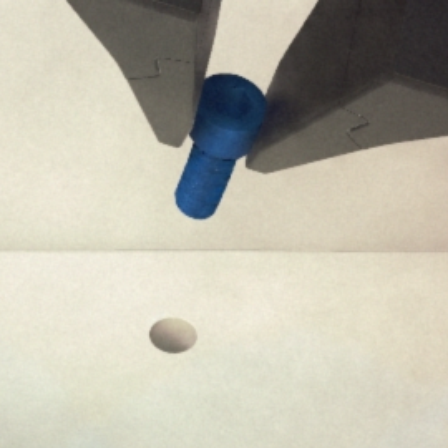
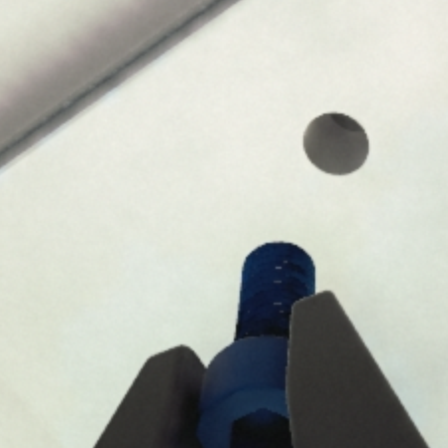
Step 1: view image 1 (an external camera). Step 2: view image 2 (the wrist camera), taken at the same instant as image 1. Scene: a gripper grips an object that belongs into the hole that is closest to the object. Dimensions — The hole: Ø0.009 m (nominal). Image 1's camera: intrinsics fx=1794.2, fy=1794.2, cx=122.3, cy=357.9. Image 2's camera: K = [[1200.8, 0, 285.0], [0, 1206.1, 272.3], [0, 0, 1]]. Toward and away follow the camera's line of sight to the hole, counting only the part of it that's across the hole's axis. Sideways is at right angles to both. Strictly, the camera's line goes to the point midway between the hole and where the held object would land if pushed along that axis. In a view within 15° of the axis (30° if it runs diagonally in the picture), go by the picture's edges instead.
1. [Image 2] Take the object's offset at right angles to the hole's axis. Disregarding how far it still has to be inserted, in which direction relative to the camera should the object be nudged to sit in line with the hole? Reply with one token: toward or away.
away

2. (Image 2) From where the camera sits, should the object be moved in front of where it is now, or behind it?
behind

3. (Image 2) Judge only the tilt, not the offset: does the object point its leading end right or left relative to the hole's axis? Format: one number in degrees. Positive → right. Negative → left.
-11

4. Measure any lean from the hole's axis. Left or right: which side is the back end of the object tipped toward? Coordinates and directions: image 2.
Right
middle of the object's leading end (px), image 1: [195, 201]
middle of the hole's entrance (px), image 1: [173, 334]
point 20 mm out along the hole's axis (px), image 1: [179, 262]
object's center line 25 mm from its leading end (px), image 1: [227, 112]
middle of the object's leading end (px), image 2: [278, 269]
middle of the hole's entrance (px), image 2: [335, 144]
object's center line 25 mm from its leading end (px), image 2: [265, 417]
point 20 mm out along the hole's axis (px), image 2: [300, 214]
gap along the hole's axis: 35.3 mm
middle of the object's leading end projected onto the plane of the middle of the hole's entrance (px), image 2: [345, 135]
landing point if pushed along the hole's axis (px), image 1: [183, 333]

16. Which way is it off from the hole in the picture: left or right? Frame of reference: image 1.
Right

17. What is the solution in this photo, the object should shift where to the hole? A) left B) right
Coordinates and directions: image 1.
A
